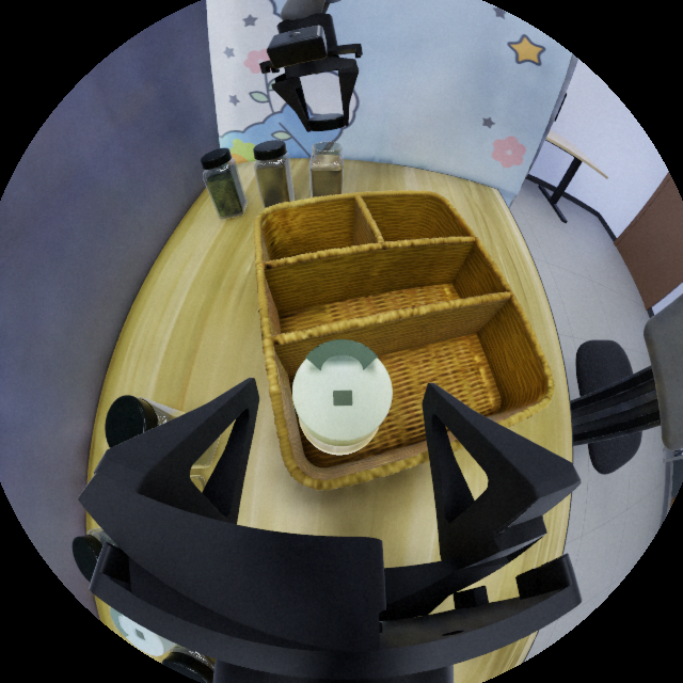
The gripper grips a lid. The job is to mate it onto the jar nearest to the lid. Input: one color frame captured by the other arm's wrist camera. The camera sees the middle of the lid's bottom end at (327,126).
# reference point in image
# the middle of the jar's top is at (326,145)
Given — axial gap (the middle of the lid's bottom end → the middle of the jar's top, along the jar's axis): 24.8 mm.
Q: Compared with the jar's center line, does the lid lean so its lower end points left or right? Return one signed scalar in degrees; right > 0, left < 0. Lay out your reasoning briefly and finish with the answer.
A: Lower end at (327,126)
10 mm back along its center line: (326,119)
If it were straight, that would be at (327,119)
The difference has a component of 1.0 px left
At about 0.87 px/mm, that's 1.0 / 0.87 = 1.1 mm
Its tail end leans asin(1.1 / 10) = 6° that way, so its lower end points right
=> 6
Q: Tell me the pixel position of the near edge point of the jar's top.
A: (326,151)
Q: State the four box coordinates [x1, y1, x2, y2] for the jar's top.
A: [311, 140, 342, 151]
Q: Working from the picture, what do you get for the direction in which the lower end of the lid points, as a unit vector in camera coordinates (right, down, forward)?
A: [0.10, 0.46, 0.88]
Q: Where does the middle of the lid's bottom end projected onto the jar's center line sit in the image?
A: (326,128)
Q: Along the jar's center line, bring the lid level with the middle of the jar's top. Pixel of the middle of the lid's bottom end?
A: (327,144)
